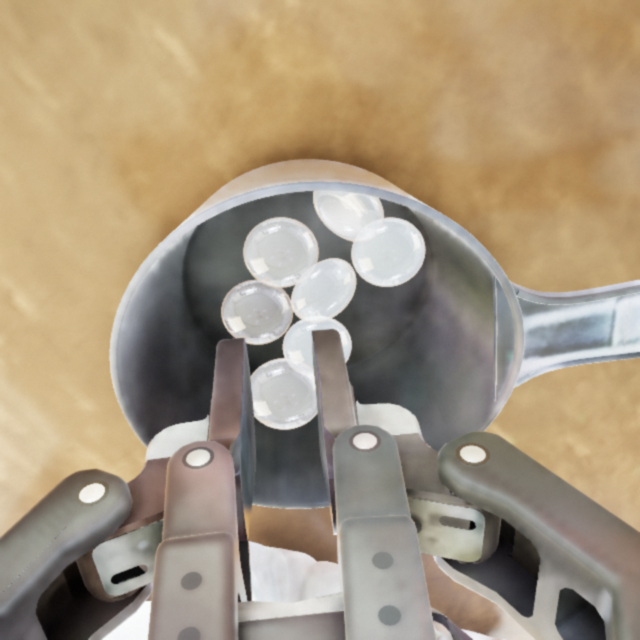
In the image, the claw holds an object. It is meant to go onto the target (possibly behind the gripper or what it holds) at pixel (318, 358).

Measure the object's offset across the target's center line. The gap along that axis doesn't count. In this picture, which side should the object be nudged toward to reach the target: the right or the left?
It should be nudged toward the right.
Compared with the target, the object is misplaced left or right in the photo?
Left
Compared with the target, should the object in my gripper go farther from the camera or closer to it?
It should go farther from the camera.
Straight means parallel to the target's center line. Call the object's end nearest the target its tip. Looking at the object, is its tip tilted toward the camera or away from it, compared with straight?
away
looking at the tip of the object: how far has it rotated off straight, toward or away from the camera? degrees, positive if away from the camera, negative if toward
+7°
